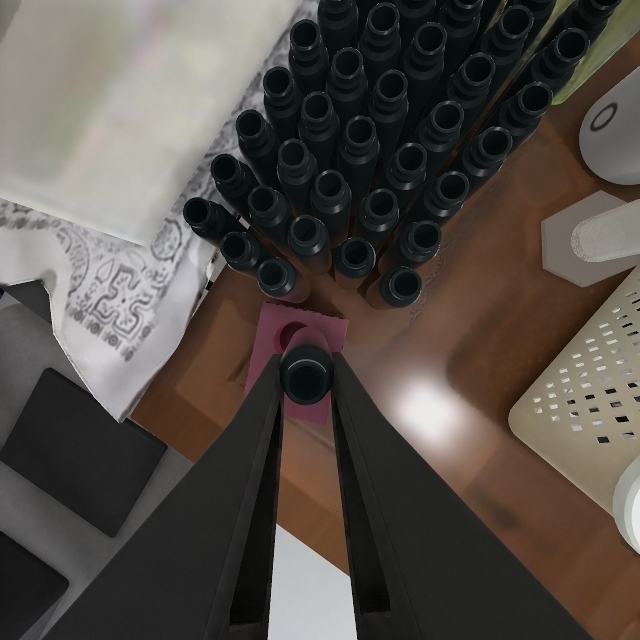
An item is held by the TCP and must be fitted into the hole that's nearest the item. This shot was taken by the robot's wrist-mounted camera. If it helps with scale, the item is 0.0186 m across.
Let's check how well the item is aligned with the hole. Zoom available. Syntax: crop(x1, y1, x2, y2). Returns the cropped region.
crop(230, 280, 360, 410)
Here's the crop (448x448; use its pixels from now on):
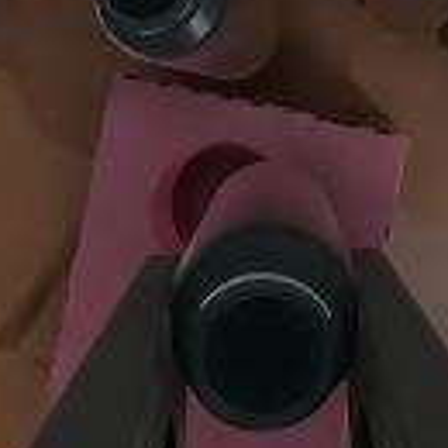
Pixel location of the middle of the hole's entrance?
[221, 214]
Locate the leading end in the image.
[270, 221]
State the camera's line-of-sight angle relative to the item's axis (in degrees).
9.8°
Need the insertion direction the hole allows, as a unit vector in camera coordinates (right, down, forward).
[0.08, -0.02, 1.00]
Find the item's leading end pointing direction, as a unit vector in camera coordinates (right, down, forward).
[-0.04, -0.07, 1.00]
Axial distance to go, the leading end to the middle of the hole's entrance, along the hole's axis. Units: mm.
Can't tell exactly when looking along the axis: roughly 0 to 9 mm. A look from the side would settle it.
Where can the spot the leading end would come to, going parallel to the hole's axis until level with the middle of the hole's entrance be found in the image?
[273, 219]
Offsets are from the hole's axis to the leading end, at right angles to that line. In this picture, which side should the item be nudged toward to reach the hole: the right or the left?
It should be nudged toward the left.
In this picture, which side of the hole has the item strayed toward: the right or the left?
It has strayed toward the right.
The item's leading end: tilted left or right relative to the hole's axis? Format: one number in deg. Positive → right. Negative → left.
-6.4
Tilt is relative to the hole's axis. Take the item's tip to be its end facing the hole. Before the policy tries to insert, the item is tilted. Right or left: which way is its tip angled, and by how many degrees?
Left, 6.4 degrees
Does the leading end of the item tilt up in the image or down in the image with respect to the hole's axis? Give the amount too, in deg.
Up, 2.9°
